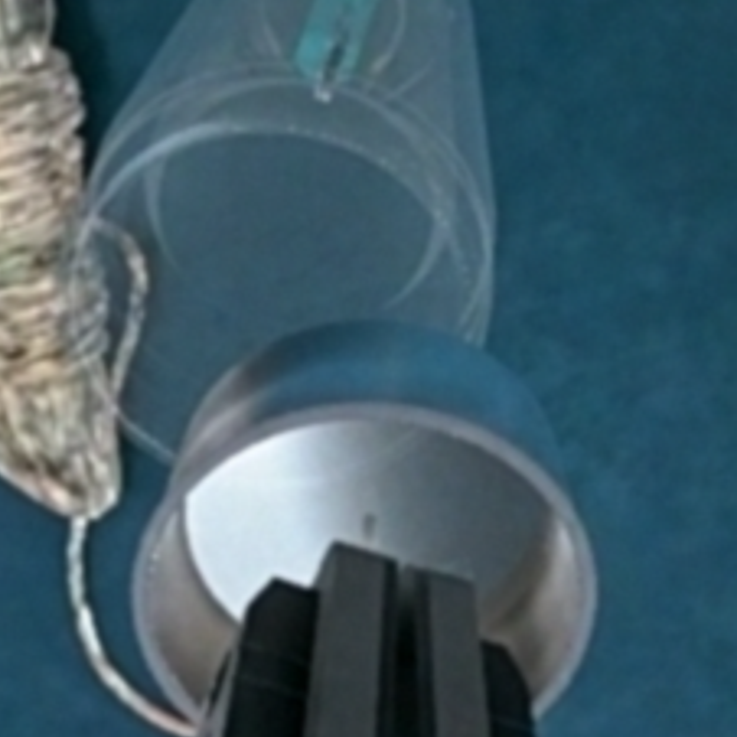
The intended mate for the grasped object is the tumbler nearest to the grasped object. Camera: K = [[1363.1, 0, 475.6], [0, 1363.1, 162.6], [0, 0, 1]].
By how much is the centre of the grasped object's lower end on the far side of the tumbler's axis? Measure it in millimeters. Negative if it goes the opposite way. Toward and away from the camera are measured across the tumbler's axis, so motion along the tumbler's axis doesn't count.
+6

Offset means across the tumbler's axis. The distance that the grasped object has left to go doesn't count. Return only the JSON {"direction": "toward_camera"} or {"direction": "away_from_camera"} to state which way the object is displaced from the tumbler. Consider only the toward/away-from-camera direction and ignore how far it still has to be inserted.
{"direction": "away_from_camera"}

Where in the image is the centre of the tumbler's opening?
(273, 312)

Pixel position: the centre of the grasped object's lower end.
(371, 489)

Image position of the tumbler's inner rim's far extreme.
(253, 474)

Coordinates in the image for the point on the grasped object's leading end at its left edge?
(177, 468)

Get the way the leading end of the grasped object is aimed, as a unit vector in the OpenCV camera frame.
[-0.05, -0.36, 0.93]

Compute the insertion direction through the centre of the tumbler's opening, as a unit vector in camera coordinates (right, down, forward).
[-0.03, -0.36, 0.93]

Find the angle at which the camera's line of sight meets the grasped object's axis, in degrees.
35°

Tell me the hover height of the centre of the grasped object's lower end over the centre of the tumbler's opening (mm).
32 mm

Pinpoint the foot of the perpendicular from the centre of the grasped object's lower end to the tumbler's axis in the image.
(246, 433)

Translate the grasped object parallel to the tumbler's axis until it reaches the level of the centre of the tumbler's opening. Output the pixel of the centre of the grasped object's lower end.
(379, 362)

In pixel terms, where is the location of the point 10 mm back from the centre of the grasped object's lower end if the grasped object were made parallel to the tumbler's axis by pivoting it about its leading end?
(367, 539)
